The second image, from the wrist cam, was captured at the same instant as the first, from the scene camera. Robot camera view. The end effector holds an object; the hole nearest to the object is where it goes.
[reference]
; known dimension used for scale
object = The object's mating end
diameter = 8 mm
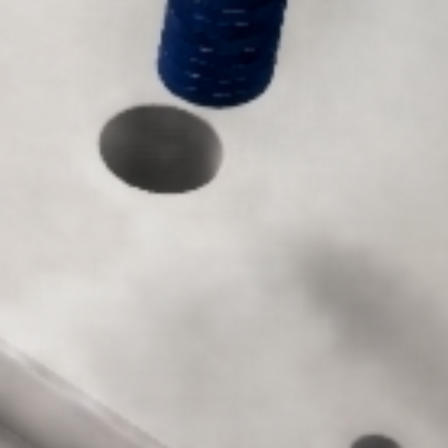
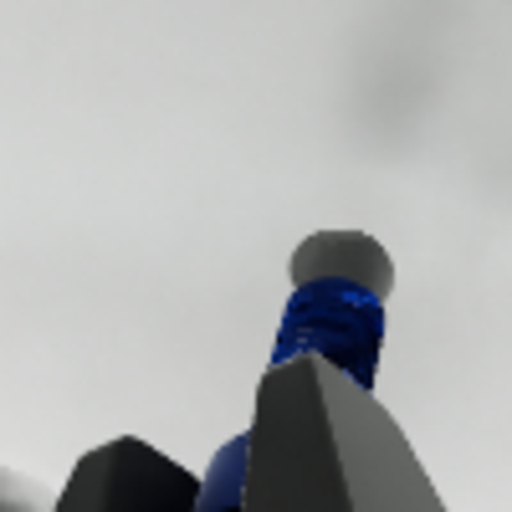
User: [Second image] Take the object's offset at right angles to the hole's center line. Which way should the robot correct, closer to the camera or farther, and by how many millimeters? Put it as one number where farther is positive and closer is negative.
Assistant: +3.7 mm
